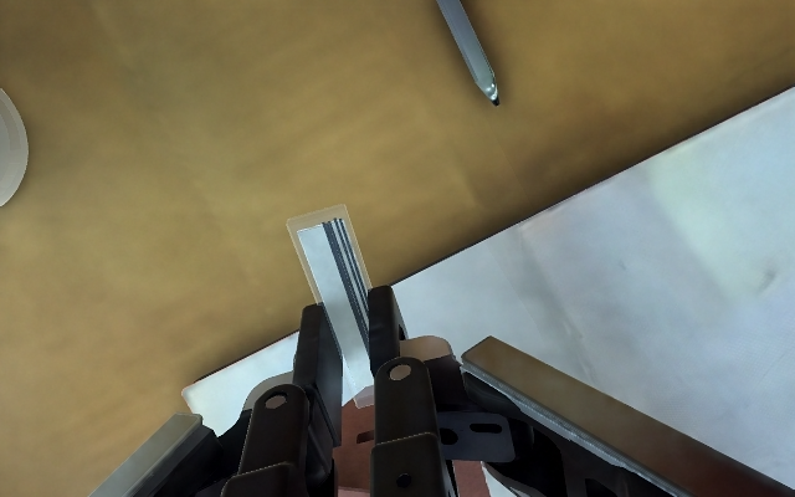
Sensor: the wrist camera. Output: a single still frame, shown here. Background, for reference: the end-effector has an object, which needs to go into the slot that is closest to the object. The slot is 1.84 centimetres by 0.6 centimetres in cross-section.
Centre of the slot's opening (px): [385, 431]
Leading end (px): [381, 398]
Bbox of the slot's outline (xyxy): [355, 418, 413, 444]
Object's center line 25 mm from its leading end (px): [359, 337]
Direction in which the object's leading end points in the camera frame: [0.25, 0.87, 0.43]
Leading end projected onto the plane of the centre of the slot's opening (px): [387, 417]
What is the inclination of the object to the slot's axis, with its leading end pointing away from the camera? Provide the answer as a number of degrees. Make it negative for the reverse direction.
16.1
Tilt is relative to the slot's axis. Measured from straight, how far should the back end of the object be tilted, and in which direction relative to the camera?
16.1°, away from the camera
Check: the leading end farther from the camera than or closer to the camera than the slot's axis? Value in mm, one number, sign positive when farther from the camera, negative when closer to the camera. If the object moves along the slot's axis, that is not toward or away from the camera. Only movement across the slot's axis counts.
8.0
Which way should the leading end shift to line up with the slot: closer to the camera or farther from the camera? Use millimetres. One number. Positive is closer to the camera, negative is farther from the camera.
8.0
